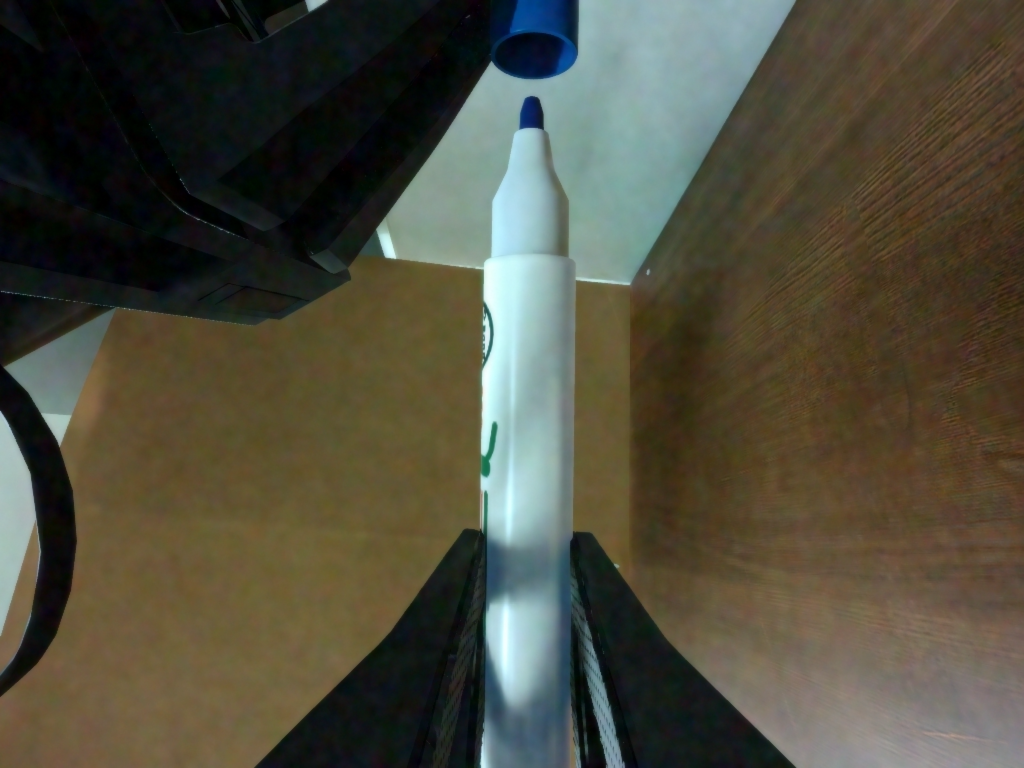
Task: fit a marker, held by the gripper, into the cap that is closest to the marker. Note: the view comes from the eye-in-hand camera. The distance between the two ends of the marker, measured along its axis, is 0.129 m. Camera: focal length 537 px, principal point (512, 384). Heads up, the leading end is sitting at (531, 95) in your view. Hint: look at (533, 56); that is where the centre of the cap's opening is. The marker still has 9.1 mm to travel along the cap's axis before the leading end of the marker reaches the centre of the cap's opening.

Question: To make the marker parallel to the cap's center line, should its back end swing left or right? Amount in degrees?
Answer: 0°

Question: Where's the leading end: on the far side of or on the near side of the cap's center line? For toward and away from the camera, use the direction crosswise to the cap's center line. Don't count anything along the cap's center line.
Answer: near side

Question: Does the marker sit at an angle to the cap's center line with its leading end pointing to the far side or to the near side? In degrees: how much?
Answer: 0°

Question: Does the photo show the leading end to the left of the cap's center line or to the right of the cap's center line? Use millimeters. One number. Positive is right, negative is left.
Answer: -0.2
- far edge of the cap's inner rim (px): (533, 77)
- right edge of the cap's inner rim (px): (572, 56)
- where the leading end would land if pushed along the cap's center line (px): (533, 40)
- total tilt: 0°
